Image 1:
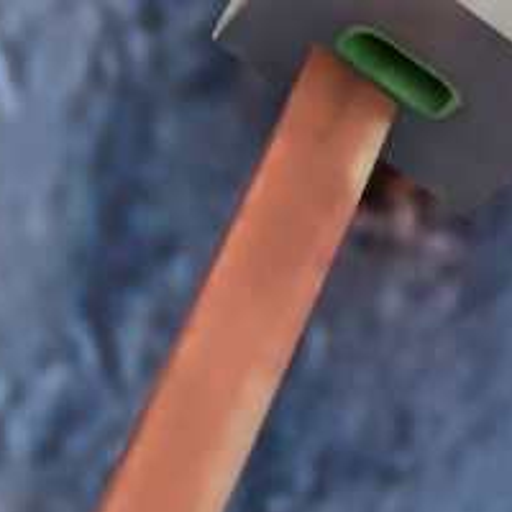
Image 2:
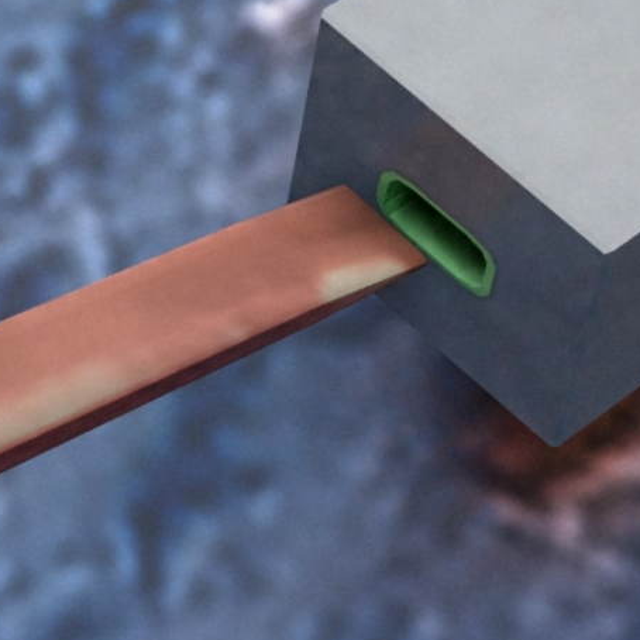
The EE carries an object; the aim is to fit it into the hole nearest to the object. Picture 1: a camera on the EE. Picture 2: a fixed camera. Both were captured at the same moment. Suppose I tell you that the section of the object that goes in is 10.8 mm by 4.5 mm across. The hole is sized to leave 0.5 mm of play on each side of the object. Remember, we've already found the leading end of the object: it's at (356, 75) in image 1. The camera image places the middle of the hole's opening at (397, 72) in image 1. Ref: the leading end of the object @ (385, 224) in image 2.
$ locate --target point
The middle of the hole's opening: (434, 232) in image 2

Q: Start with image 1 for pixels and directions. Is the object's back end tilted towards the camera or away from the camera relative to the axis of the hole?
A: towards

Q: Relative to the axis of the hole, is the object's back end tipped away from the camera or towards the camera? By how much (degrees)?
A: 14° towards

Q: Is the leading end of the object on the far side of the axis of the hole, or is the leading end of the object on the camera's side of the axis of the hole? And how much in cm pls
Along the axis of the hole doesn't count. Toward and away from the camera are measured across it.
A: 0.03 cm to the camera's side

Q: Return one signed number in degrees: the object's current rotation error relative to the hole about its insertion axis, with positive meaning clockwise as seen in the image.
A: 2

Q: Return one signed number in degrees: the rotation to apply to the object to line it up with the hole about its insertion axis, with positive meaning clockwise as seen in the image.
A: -2

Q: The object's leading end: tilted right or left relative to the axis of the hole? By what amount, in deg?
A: 3° left

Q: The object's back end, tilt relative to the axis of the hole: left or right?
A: right
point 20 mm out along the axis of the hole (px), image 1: (301, 253)
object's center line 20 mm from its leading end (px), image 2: (222, 296)
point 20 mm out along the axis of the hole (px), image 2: (263, 348)
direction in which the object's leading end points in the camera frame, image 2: [0.63, -0.31, 0.71]
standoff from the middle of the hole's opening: 0.24 cm
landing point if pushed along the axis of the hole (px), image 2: (404, 211)
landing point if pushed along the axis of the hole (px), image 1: (367, 54)

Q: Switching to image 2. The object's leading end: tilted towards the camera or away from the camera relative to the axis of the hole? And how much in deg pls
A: 13° away
